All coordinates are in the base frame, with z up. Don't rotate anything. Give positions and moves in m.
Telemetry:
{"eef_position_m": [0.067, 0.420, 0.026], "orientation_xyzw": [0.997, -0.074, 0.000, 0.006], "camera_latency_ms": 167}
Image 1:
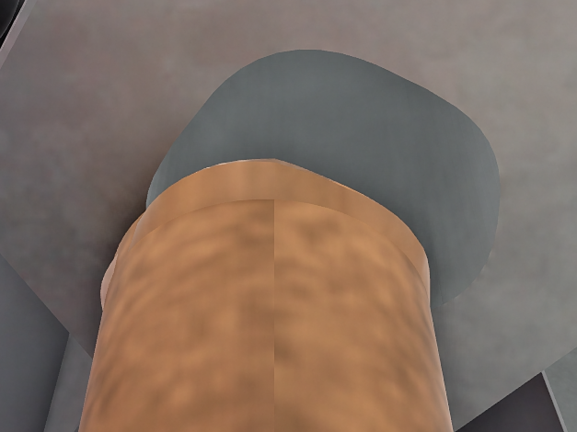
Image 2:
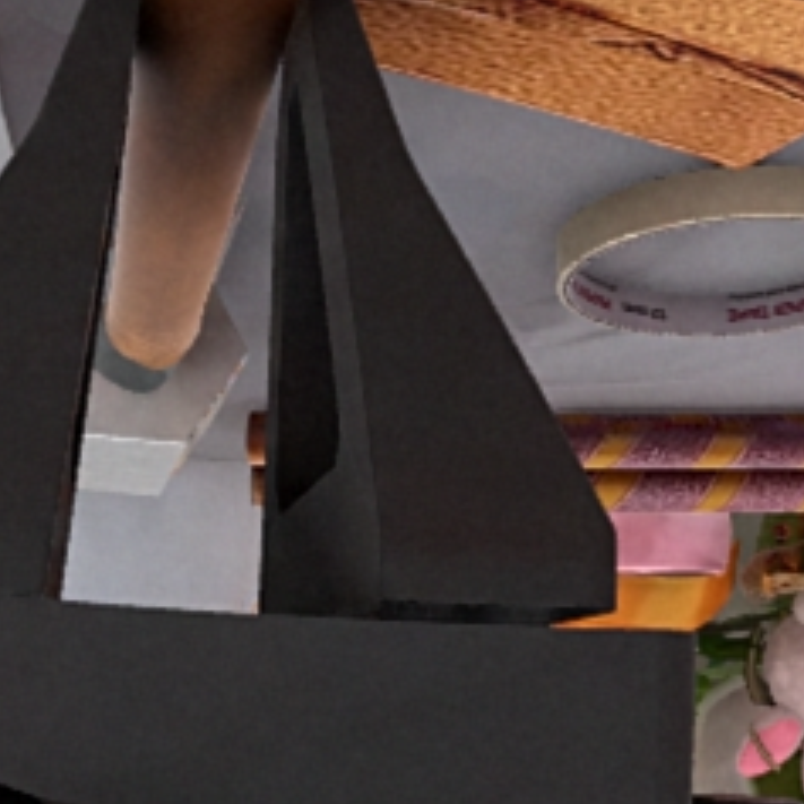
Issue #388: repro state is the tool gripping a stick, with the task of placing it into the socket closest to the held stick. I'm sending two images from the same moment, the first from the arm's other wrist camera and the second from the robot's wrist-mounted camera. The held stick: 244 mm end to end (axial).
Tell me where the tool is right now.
[0.067, 0.420, 0.026]
